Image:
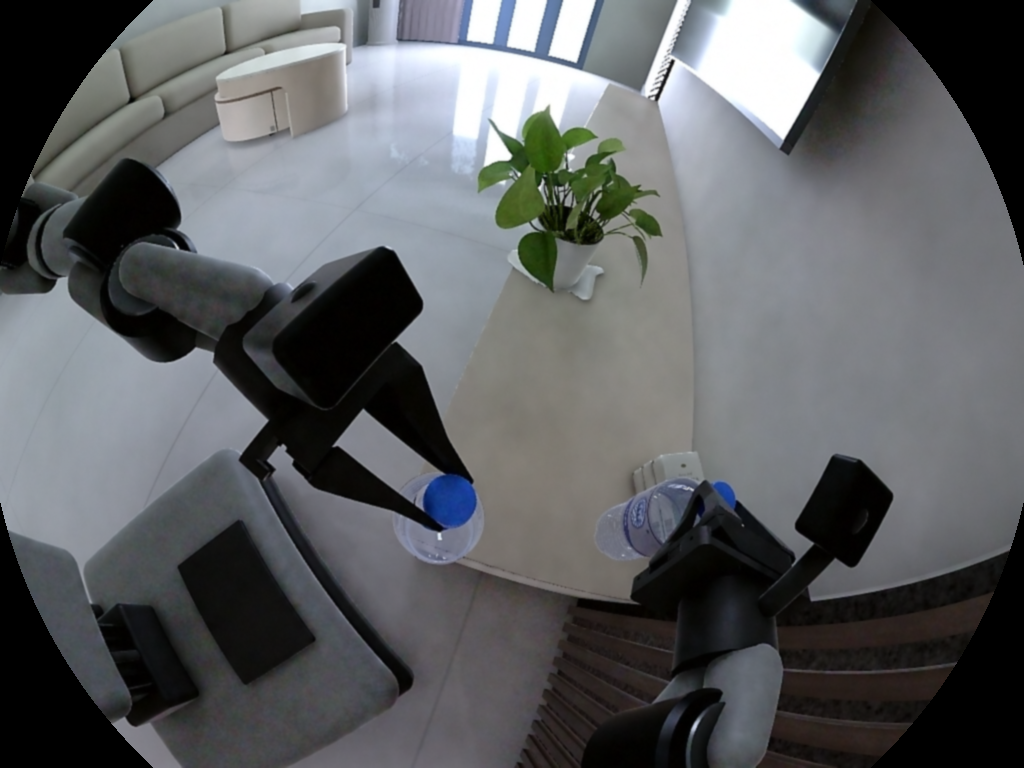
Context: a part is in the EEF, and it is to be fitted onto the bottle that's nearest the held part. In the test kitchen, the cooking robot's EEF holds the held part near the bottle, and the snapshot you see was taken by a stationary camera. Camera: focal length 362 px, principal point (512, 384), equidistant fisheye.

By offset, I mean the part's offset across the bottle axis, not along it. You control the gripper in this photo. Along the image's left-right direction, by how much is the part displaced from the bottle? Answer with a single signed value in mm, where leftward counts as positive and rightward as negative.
-7 mm
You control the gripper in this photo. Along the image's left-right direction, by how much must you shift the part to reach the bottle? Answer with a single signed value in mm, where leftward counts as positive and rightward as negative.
+7 mm
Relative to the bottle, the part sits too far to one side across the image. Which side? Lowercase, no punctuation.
right
